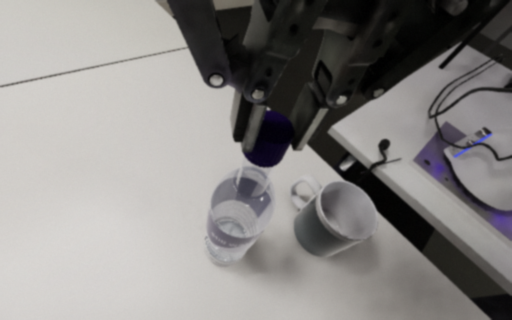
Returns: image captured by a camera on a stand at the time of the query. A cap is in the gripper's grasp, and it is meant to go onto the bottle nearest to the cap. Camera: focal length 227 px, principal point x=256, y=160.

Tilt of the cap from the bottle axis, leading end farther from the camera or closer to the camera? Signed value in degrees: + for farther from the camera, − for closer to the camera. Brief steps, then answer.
Leading end at x=262, y=150
20 mm back along its center line: x=270, y=131
If it were straight, that would be at x=270, y=131
The difference has a component of 0.4 px farther from the camera
At about 1.13 px/mm, that's 0.4 / 1.13 = 0.4 mm
Its top leans asin(0.4 / 20) = 1° that way, so its leading end points closer to the camera
Answer: -1

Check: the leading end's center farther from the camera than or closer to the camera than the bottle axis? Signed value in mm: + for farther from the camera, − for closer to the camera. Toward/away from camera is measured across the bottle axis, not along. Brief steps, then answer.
Leading end at x=262, y=150, bottle at x=252, y=181
Gap along the axis ≈ 34.4 mm
Pushed straight on, it lands at x=252, y=175
Its miss has a component of 5.8 px farther from the camera
Scale that way ≈ 1.04 px/mm
Offset = 5.8 / 1.04 = 5.6 mm
Answer: 5.6

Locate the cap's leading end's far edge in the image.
x=268, y=136

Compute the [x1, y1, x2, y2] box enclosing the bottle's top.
[232, 165, 270, 199]

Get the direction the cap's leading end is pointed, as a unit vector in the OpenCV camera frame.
[-0.23, 0.58, 0.79]
